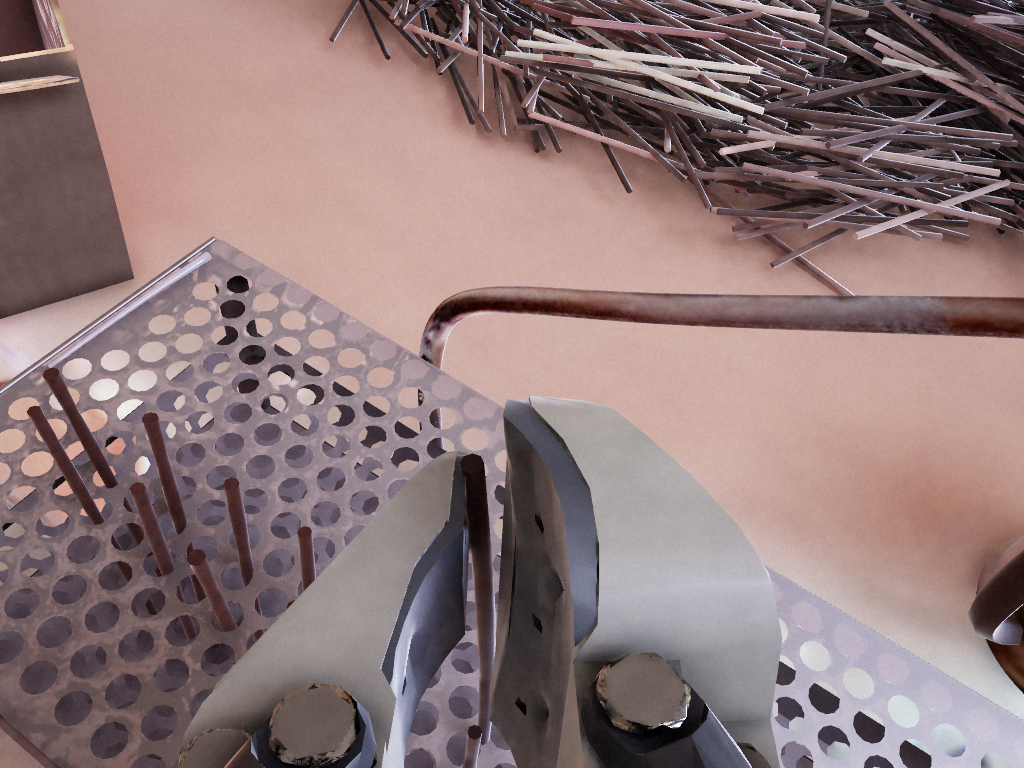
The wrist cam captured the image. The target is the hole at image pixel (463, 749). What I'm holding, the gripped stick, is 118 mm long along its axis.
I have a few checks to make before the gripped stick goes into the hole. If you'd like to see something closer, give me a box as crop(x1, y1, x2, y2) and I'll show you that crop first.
crop(420, 638, 550, 768)
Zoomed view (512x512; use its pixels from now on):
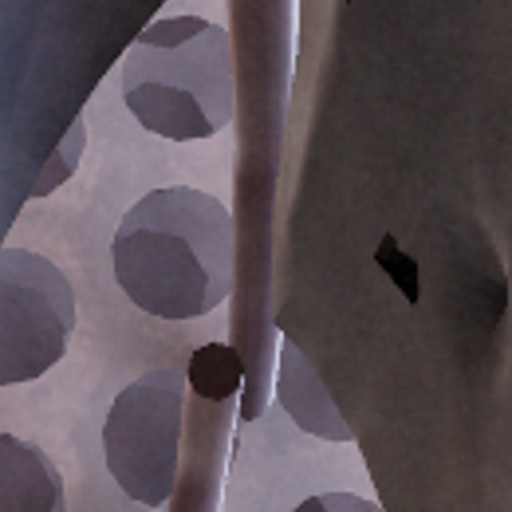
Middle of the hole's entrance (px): [171, 438]
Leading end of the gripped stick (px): [249, 396]
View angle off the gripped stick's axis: 16.0°
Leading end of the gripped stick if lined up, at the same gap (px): [172, 432]
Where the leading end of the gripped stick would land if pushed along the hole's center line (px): [248, 401]
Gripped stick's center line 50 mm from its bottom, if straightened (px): [330, 80]
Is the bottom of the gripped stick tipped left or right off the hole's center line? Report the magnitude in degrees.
Right, 4.9°
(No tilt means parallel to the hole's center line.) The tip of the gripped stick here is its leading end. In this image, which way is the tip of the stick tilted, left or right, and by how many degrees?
Right, 4.9 degrees
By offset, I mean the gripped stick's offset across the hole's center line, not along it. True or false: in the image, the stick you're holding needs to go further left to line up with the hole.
True
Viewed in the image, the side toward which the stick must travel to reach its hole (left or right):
Left
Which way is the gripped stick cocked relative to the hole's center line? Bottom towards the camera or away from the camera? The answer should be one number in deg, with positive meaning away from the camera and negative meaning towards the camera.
1.4
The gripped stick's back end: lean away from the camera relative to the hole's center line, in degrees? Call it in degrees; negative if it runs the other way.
-1.4
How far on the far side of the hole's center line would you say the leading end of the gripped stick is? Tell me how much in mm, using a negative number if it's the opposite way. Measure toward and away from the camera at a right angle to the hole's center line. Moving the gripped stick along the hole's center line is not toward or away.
3.1
